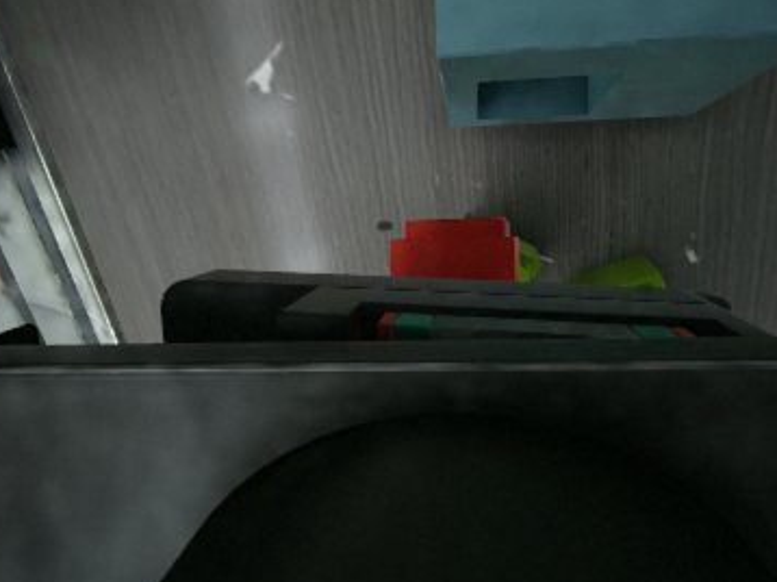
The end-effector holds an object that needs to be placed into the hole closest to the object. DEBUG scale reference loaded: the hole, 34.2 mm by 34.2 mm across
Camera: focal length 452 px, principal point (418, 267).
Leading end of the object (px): (459, 220)
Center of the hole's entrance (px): (539, 100)
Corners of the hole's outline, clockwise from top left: (477, 82), (625, 72), (588, 114), (476, 120)
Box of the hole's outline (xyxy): [476, 72, 625, 120]
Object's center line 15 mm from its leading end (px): (460, 273)
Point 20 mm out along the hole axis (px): (540, 173)
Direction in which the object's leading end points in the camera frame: [-0.03, -1.00, -0.05]
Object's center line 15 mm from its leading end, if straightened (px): (460, 273)
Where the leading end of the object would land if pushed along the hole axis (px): (457, 103)
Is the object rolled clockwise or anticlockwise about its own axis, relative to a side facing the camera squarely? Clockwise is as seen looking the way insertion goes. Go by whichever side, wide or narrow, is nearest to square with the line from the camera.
Anticlockwise
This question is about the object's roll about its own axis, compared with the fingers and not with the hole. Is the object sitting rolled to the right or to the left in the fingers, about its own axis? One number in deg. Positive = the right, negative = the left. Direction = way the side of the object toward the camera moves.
-9
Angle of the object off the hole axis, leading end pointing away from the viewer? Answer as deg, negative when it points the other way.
0
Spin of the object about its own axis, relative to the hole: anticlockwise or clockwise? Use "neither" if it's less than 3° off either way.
Anticlockwise
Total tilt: 1°
